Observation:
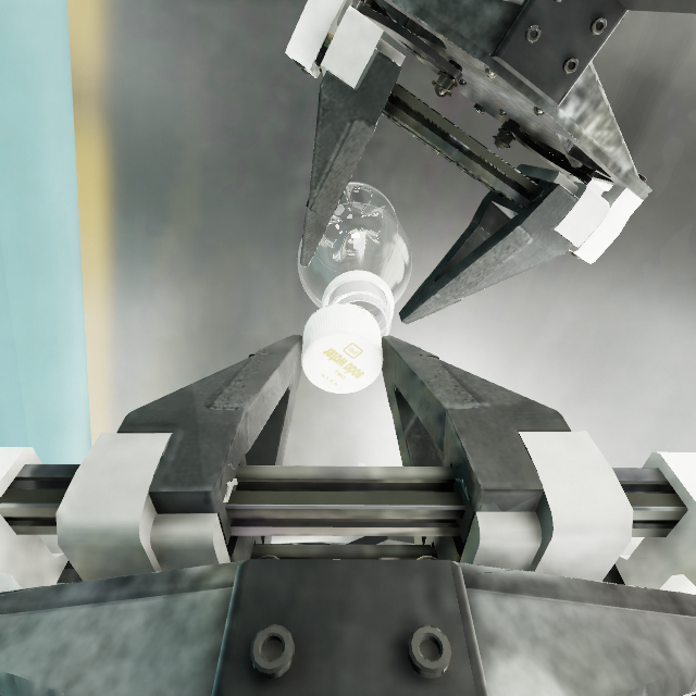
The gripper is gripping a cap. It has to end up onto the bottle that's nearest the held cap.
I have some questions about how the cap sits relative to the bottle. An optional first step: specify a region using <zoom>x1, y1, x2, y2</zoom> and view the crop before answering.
<zoom>260, 240, 410, 390</zoom>
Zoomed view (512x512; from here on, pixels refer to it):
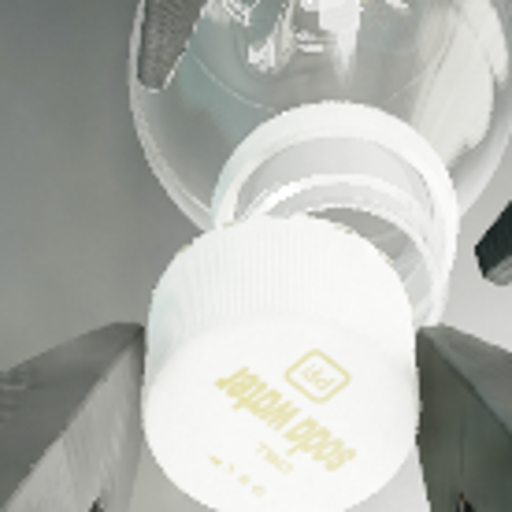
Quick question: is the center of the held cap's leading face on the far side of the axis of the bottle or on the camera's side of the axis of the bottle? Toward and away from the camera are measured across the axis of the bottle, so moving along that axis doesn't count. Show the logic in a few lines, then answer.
Leading end at (280, 325), bottle at (338, 294)
Gap along the axis ≈ 2.6 mm
Pushed straight on, it lands at (280, 315)
Its miss has a component of 19.8 px away from the camera
Scale that way ≈ 7.73 px/mm
Offset = 19.8 / 7.73 = 2.6 mm
Answer: far side
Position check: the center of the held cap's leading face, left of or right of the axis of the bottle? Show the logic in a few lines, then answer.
Leading end at (280, 325), bottle at (338, 294)
Gap along the axis ≈ 2.6 mm
Pushed straight on, it lands at (280, 315)
Its miss has a component of 58.6 px left
Scale that way ≈ 8.55 px/mm
Offset = 58.6 / 8.55 = 6.9 mm
Answer: left
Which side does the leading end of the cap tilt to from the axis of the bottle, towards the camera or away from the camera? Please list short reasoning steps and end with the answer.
Leading end at (280, 325)
10 mm back along its center line: (280, 377)
If it were straight, that would be at (280, 365)
The difference has a component of 12.3 px away from the camera
At about 8.02 px/mm, that's 12.3 / 8.02 = 1.5 mm
Its back end leans asin(1.5 / 10) = 9° that way, so its leading end points towards the camera
Answer: towards
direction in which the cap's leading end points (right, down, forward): [-0.01, -0.60, 0.80]
